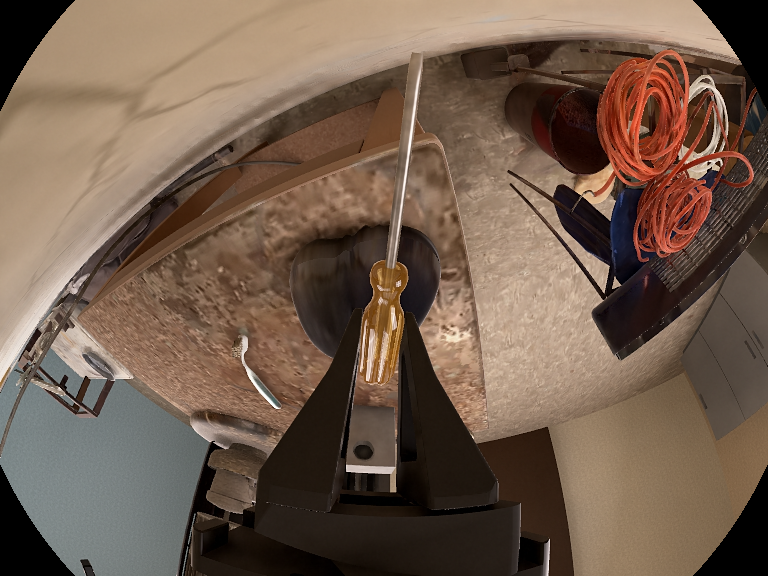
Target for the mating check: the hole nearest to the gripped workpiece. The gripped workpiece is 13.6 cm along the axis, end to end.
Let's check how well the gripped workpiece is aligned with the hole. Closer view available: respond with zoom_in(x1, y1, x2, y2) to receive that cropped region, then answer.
zoom_in(240, 290, 490, 540)
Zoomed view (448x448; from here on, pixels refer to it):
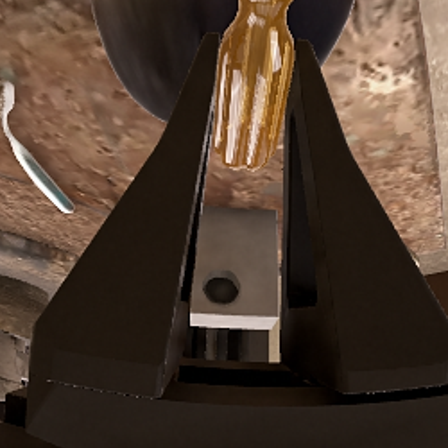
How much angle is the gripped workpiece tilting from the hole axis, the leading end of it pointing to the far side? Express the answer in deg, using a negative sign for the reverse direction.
-4
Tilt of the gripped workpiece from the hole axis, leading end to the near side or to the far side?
near side
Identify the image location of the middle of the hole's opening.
[221, 286]
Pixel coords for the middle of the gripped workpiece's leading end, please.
[243, 153]
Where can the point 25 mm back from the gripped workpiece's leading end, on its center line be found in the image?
[251, 95]
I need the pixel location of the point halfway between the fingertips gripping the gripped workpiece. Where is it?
[256, 47]
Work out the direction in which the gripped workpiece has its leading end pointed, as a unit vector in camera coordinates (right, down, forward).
[-0.09, 0.79, 0.61]
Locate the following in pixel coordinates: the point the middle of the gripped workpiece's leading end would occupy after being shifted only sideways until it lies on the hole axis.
[244, 148]
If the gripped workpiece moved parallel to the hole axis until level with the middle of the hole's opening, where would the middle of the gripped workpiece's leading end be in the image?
[220, 289]
